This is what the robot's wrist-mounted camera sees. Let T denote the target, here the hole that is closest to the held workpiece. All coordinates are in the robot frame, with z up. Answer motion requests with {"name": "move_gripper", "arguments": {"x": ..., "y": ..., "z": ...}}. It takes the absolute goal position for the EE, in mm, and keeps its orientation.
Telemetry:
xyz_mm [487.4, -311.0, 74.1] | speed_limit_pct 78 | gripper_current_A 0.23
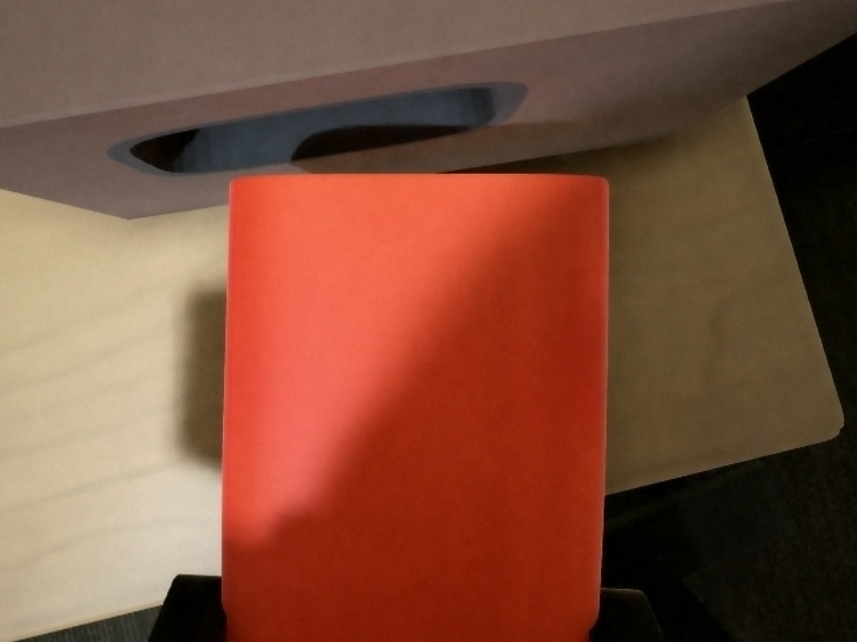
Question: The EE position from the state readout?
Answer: [487.4, -311.0, 74.1]
